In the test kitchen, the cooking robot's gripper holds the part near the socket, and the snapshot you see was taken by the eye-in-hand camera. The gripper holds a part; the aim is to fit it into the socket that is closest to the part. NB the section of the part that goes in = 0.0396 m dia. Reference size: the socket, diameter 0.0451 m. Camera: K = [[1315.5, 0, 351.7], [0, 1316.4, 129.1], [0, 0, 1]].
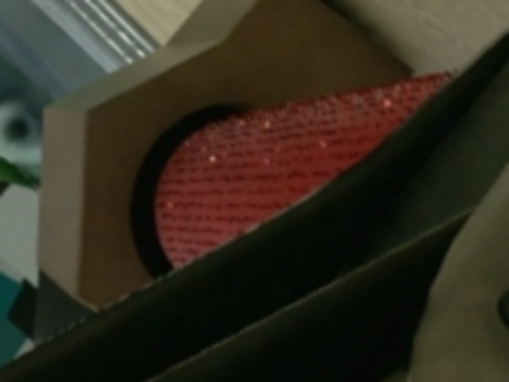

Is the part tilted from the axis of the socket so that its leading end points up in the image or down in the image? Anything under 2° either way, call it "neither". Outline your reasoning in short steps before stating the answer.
Leading end at x=242, y=208
10 mm back along its center line: x=257, y=208
If it were straight, that would be at x=257, y=213
The difference has a component of 4.3 px up in the image
At about 4.96 px/mm, that's 4.3 / 4.96 = 0.9 mm
Its rear end leans asin(0.9 / 10) = 5° that way, so its leading end points down in the image
So: down

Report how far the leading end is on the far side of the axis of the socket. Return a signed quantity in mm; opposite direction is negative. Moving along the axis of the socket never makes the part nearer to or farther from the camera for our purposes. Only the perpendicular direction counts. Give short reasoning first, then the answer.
Leading end at x=242, y=208, socket at x=235, y=209
Gap along the axis ≈ 2.3 mm
Pushed straight in, it lands at x=238, y=207
Its miss has a component of 2.5 px away from the camera
Scale that way ≈ 4.51 px/mm
Offset = 2.5 / 4.51 = 0.6 mm
So: 0.6

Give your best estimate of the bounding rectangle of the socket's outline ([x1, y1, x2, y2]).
[130, 102, 335, 315]

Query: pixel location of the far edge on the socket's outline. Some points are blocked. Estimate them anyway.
x=330, y=238

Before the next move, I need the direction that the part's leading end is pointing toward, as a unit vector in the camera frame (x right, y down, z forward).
[-0.38, 0.05, 0.92]

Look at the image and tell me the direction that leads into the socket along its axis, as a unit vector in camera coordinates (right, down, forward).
[-0.38, -0.04, 0.93]
